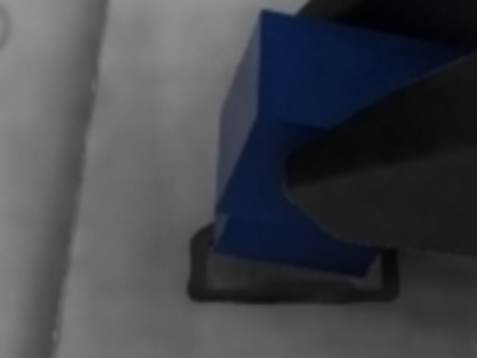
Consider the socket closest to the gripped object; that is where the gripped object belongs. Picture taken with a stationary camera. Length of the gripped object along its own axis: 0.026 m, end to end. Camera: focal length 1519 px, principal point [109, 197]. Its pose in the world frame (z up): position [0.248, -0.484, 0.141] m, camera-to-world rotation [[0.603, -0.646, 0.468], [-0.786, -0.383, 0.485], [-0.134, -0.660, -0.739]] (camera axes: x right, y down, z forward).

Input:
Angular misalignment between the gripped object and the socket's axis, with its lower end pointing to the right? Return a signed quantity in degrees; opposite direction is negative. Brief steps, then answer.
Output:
Lower end at [289, 232]
20 mm back along its center line: [347, 122]
If it were straight, that would be at [280, 98]
The difference has a component of 65.3 px to the right
At about 10.59 px/mm, that's 65.3 / 10.59 = 6.2 mm
Its tail end leans asin(6.2 / 20) = 18° that way, so its lower end points to the left
Answer: -18

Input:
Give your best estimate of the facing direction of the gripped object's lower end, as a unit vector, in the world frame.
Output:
[-0.07, 0.33, -0.94]

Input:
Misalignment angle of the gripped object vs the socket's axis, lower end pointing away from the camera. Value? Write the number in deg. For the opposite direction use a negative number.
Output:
8

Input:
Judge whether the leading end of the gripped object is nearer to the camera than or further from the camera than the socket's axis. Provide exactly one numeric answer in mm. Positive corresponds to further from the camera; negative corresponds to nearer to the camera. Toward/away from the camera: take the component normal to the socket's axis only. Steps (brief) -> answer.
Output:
Lower end at [289, 232], socket at [293, 252]
Gap along the axis ≈ 3.2 mm
Pushed straight in, it lands at [291, 252]
Its miss has a component of 0.3 px further from the camera
Scale that way ≈ 7.22 px/mm
Offset = 0.3 / 7.22 = 0.0 mm
Answer: 0.0

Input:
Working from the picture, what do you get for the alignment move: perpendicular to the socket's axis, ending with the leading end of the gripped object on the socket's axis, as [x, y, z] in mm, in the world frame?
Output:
[0.1, -0.2, 0.0]

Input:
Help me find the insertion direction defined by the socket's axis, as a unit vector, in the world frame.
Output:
[0.00, 0.00, -1.00]

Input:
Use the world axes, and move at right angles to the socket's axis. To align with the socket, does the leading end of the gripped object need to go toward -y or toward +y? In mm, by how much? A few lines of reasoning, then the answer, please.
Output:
Move to the right ≈ 0.3 mm, along [0.59, -0.81, 0.00]
Move further from the camera ≈ 0.0 mm, along [0.81, 0.59, 0.00]
y: 0.3 × -0.81 + 0.0 × 0.59 = -0.2 mm
Answer: 0.2 mm -y

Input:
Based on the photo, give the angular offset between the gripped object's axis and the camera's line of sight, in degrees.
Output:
36

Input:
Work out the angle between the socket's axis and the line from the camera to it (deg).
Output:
39

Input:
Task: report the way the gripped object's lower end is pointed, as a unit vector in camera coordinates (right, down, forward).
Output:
[-0.18, 0.54, 0.82]

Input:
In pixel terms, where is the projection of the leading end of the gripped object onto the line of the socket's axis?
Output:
[292, 232]
